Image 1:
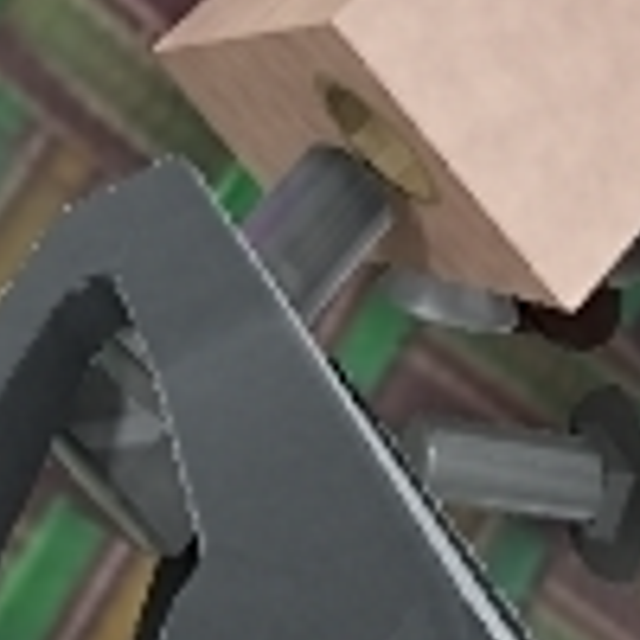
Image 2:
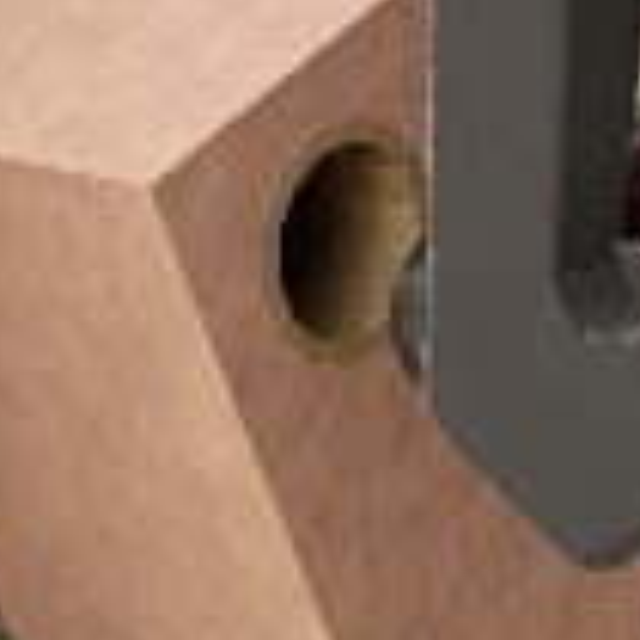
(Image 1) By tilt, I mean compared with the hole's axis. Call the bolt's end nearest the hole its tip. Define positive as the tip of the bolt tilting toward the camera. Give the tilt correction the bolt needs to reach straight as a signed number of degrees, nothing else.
4.2
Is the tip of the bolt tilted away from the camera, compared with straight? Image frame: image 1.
Yes
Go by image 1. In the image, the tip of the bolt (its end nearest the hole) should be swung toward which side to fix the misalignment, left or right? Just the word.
right
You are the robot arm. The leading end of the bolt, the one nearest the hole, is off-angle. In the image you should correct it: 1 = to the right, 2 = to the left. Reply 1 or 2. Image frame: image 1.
1
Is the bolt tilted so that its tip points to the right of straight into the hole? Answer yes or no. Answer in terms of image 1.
no
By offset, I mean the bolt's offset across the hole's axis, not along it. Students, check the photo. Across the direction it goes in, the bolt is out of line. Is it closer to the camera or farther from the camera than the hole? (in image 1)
Farther
